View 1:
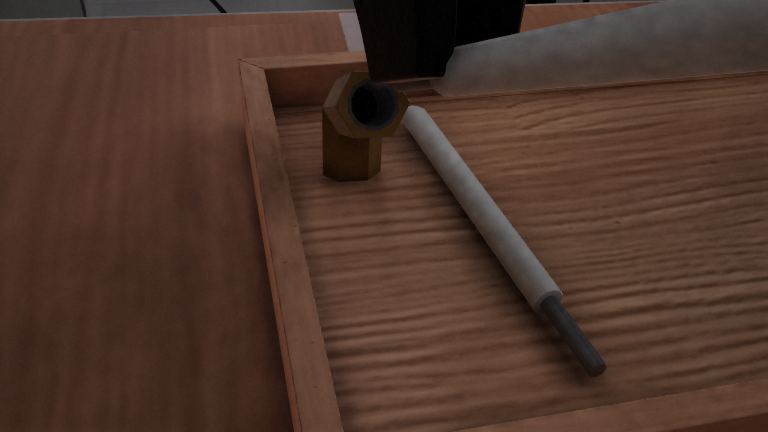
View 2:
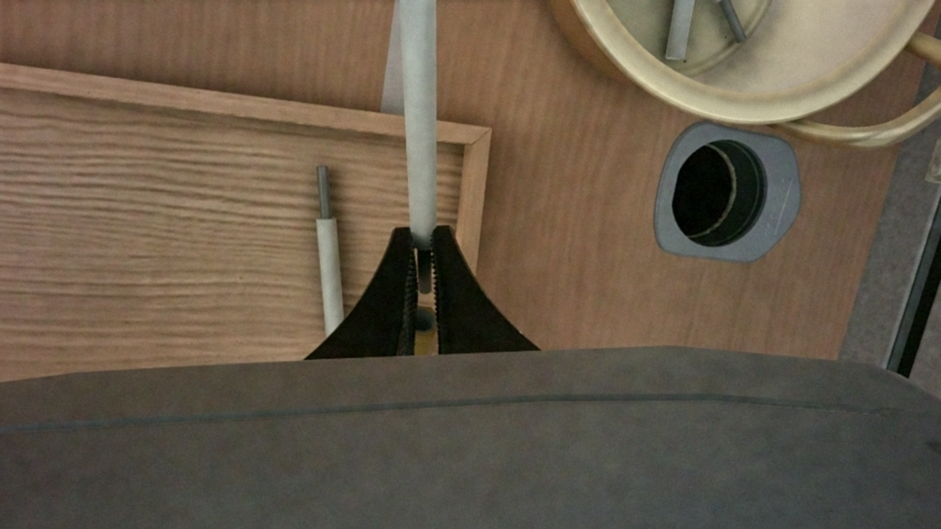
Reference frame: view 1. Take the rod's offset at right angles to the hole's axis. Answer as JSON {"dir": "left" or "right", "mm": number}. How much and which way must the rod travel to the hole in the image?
{"dir": "left", "mm": 2}
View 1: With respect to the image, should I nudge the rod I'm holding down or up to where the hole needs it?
down
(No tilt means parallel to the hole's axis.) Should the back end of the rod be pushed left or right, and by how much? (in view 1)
Left, 12°
